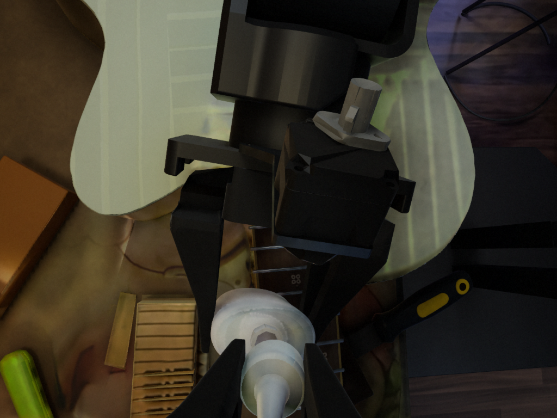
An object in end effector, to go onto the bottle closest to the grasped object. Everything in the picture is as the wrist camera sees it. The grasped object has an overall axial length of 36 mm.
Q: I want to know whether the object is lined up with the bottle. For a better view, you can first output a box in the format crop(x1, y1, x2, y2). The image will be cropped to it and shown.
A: crop(190, 258, 350, 418)
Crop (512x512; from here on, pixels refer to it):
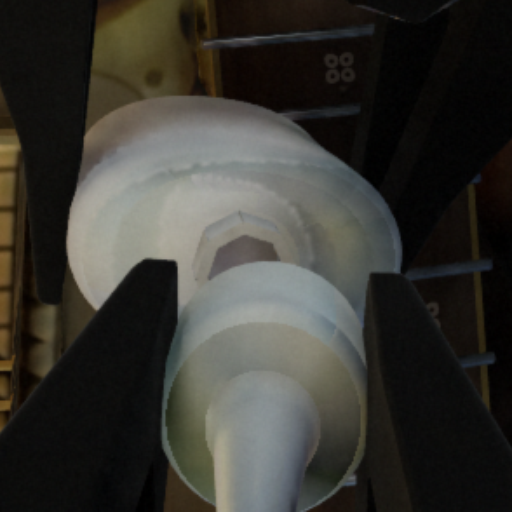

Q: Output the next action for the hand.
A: Swing the object's tail end 8.6° to the right and 4.9° toward the top of the picture, pivoting on its leading end. Move the object 4 mm to the right and 4 mm toward the bottom of the picture. Then push it straight on.
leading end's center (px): (268, 361)
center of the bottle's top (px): (247, 274)
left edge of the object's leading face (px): (168, 359)
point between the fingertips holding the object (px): (270, 325)
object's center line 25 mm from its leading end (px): (255, 508)
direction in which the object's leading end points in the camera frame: [0.02, 0.01, 1.00]

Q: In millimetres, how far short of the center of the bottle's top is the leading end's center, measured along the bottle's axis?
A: Unclear when looking along the axis: roughly 47 to 65 mm. A side view would settle it.
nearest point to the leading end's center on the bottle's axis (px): (312, 414)
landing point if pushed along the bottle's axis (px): (217, 238)
